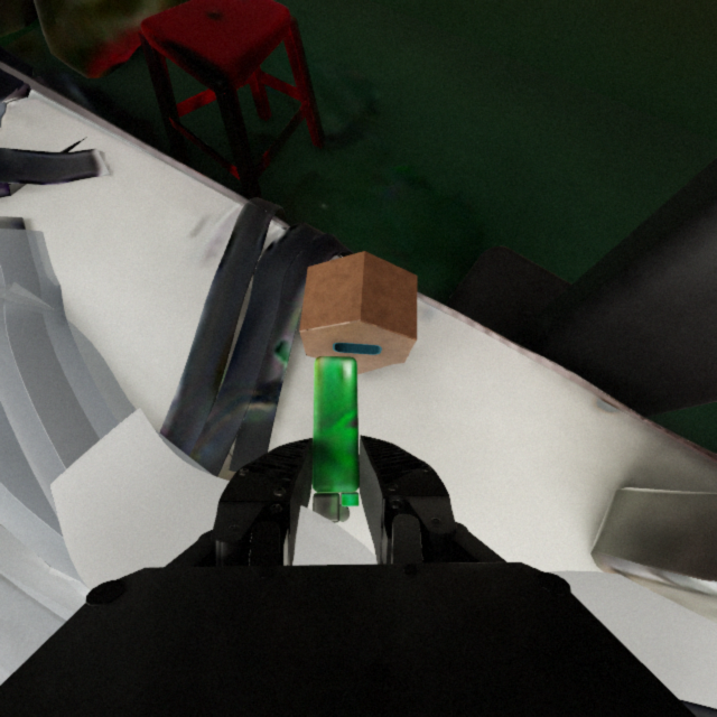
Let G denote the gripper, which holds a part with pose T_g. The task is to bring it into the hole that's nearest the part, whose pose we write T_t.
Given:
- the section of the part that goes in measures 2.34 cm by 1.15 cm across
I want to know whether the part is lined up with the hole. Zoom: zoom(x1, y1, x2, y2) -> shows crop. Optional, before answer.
zoom(220, 210, 500, 490)
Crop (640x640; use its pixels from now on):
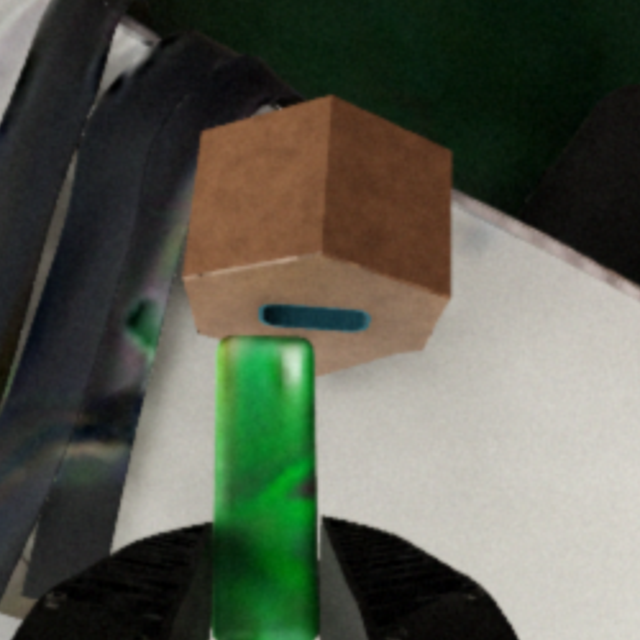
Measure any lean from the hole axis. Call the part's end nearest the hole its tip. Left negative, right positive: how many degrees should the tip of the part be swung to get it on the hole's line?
4°
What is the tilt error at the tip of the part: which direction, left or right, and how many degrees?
Left, 4°
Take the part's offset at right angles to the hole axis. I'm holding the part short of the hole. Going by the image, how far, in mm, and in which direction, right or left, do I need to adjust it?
11 mm, right
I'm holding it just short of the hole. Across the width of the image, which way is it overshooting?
To the left.
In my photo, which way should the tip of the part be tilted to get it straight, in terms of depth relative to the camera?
Away from the camera
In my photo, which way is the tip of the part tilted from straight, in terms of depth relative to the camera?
Toward the camera
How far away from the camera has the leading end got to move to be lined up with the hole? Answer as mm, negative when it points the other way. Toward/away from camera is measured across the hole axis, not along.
9
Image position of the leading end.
[265, 338]
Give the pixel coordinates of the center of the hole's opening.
[314, 318]
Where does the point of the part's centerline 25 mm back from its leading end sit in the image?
[263, 443]
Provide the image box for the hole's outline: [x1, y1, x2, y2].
[261, 303, 368, 332]
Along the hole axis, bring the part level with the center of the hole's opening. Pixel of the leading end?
[268, 301]
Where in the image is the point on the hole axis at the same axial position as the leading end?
[311, 354]
